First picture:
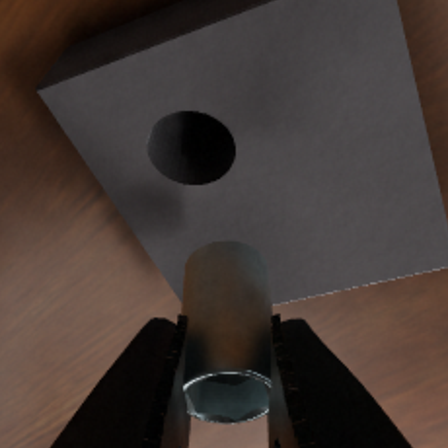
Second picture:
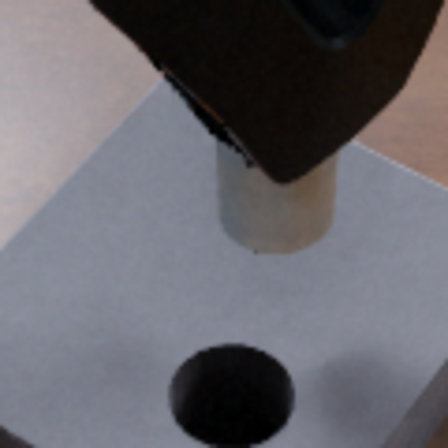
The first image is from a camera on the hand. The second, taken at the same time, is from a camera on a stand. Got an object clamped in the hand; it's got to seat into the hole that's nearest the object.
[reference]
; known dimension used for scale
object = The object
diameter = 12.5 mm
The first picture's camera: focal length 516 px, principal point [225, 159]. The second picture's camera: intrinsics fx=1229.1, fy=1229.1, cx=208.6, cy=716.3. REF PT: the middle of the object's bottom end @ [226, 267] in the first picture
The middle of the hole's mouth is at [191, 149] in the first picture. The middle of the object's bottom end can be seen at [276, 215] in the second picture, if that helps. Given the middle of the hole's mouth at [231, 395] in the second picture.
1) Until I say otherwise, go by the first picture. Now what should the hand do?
Swing the object's rear end 4.1° left, pivoting on its leading end. Move the object 7.9 mm left and 9.1 mm closer to the camera. Then guide it straight in.
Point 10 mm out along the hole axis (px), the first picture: [183, 187]
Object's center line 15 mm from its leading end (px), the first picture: [227, 358]
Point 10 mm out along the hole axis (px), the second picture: [232, 339]
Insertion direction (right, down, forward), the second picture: [0.01, 0.37, 0.93]
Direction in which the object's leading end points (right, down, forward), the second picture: [0.03, 0.44, 0.90]
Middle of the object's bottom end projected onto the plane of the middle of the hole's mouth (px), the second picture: [270, 318]
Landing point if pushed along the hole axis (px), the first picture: [231, 198]
